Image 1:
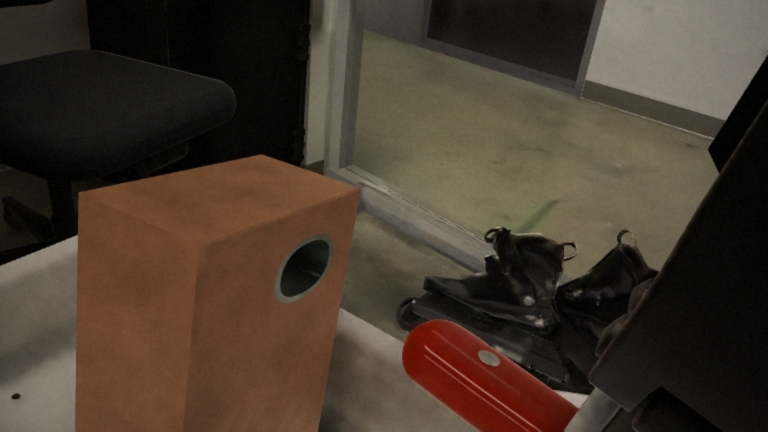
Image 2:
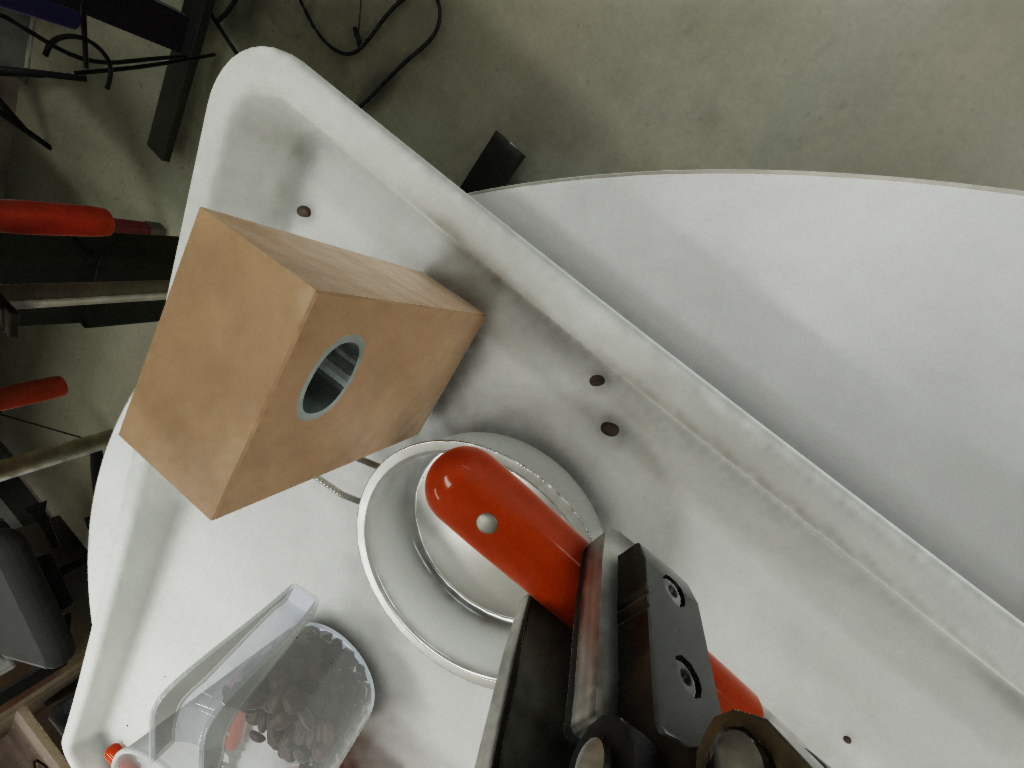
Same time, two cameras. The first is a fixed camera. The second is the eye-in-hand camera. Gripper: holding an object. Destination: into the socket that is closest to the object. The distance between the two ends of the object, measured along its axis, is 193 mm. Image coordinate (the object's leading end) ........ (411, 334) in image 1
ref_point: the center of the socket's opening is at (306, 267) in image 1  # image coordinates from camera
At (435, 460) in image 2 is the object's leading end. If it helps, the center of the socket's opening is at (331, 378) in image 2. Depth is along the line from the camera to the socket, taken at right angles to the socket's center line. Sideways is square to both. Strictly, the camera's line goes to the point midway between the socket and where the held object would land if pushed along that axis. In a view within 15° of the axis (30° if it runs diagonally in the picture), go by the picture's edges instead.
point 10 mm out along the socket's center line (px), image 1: (342, 283)
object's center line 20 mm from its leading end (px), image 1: (491, 391)
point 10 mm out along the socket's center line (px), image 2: (364, 404)
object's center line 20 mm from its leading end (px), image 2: (504, 520)
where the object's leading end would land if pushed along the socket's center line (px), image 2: (338, 385)
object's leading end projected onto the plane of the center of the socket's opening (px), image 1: (298, 284)
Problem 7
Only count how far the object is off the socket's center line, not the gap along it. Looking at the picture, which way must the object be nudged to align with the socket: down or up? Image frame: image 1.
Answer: Up
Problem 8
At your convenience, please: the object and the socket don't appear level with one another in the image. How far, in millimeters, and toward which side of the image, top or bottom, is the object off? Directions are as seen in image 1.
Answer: Toward the bottom, 4 mm
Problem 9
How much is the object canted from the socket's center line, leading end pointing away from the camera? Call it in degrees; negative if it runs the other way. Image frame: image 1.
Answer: +3
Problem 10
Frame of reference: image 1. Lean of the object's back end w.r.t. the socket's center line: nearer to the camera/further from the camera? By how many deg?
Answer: 3 degrees nearer
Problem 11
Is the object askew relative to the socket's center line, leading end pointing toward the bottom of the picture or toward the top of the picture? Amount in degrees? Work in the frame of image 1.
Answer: 11 degrees up
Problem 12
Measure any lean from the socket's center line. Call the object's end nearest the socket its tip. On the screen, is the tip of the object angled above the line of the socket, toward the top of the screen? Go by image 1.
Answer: Yes
